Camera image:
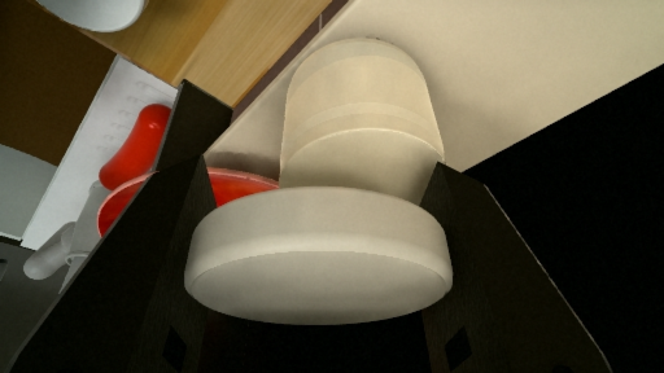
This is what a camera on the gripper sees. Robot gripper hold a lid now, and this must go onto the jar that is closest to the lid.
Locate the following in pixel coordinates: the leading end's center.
(320, 250)
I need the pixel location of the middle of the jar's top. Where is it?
(363, 192)
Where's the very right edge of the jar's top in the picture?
(448, 189)
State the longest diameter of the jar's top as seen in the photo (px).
170 px
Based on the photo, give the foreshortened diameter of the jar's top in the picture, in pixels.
104 px
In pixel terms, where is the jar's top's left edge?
(279, 195)
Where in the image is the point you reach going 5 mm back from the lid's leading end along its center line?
(320, 277)
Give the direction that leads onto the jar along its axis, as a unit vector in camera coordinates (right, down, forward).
[-0.01, -0.78, 0.62]
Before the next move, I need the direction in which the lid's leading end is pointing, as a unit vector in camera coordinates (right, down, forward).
[-0.02, -0.84, 0.54]
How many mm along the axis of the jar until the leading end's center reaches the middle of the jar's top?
19.0 mm
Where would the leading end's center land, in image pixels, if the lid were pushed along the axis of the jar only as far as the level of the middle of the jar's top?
(321, 173)
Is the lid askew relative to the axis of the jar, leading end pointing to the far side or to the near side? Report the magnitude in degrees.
Near side, 5.8°
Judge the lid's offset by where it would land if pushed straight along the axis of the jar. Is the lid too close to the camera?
Yes.
